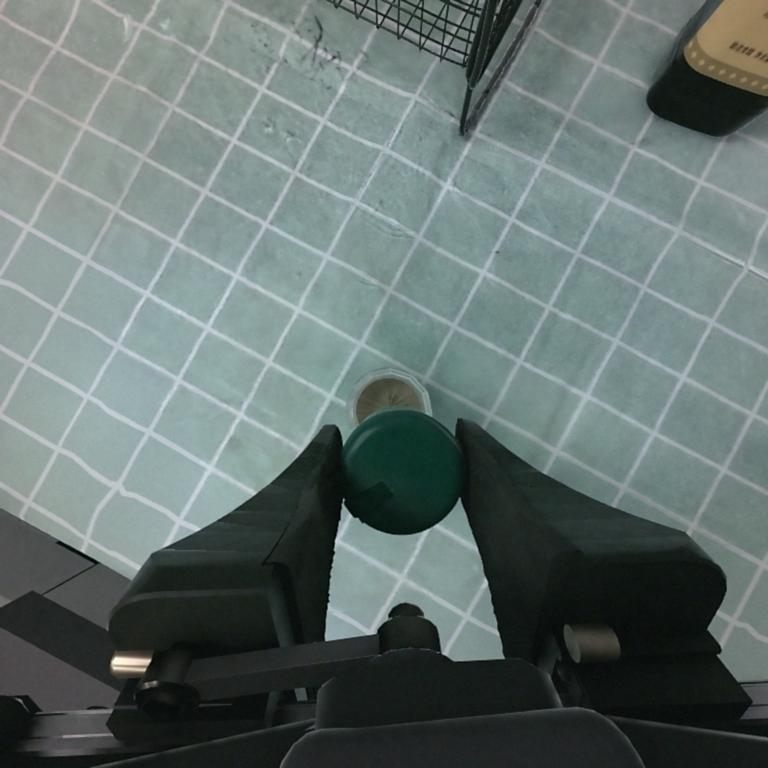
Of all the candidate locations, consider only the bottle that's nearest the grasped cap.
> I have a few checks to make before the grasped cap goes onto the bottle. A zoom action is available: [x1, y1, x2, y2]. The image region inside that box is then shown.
[280, 300, 550, 570]
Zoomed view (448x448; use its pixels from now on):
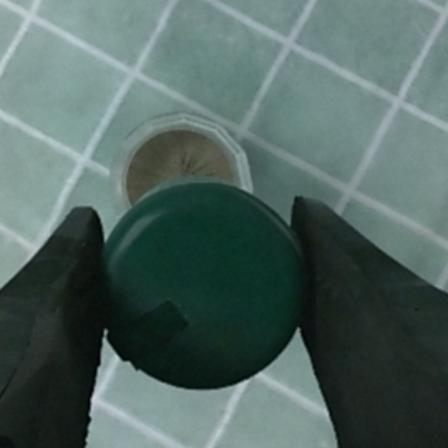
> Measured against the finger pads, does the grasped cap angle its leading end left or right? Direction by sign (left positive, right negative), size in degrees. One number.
-1
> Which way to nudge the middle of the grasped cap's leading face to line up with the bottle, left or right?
Left
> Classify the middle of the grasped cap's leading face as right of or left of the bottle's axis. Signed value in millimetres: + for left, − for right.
-3.7
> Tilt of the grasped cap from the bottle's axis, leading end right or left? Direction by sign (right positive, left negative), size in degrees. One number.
0
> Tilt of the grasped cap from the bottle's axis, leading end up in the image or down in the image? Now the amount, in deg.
Up, 8°
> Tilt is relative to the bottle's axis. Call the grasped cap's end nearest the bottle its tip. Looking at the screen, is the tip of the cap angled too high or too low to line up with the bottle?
Too high
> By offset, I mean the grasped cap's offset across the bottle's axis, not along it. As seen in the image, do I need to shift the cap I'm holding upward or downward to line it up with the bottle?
upward
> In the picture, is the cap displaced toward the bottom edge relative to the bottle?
Yes
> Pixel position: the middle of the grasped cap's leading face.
x=196, y=253
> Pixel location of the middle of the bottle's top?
x=179, y=185
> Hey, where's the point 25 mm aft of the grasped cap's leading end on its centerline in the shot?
x=199, y=299
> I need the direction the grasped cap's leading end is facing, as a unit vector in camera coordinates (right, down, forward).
[0.02, -0.11, 0.99]
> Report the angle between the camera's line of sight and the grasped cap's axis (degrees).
17°
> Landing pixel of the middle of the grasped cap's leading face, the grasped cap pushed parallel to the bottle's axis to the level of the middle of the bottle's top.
x=196, y=251
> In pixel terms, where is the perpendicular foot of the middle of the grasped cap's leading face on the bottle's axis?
x=179, y=186
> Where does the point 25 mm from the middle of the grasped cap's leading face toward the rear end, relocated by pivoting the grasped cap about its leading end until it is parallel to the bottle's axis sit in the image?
x=198, y=278
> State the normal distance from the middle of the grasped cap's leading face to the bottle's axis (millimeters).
14.5 mm
